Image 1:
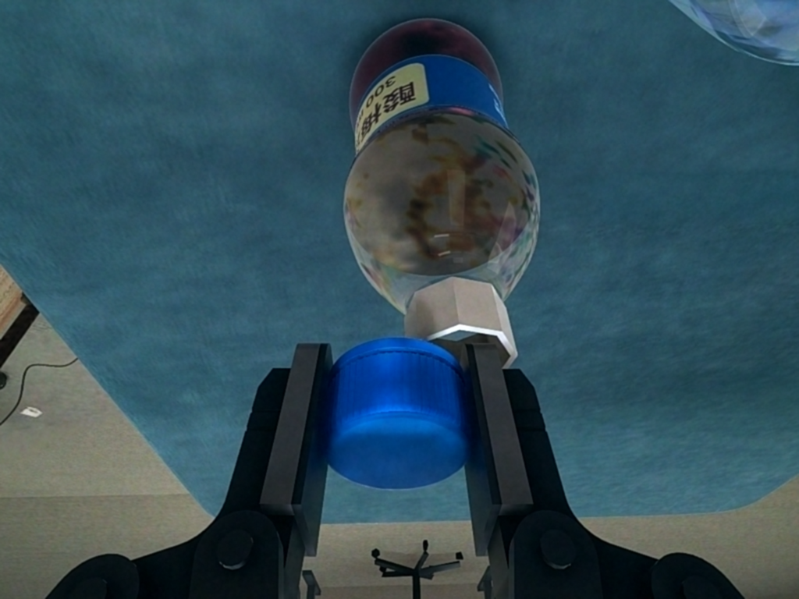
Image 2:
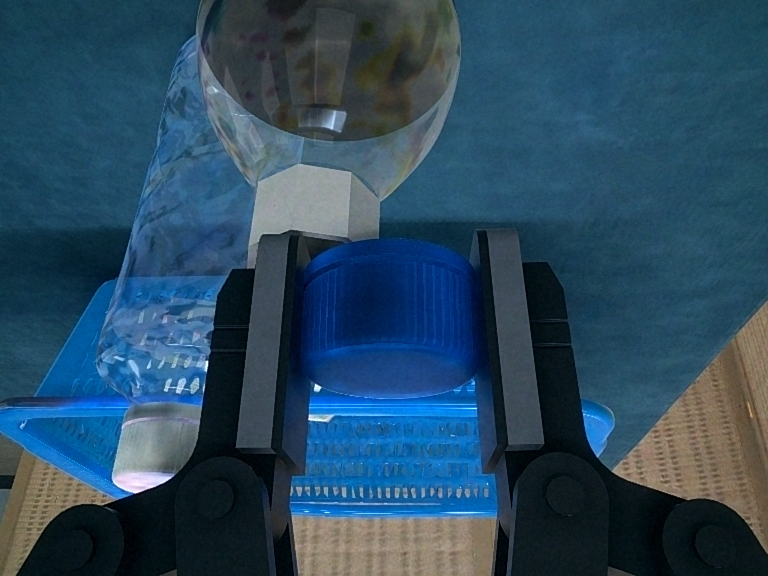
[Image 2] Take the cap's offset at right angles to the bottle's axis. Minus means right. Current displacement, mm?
-14.4 mm
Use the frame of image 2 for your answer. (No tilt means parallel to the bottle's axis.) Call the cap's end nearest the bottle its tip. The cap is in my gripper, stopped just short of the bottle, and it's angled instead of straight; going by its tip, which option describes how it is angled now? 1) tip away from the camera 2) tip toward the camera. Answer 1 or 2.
2
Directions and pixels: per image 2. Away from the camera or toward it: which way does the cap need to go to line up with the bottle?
away
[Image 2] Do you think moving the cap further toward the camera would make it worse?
Yes
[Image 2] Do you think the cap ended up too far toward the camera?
Yes
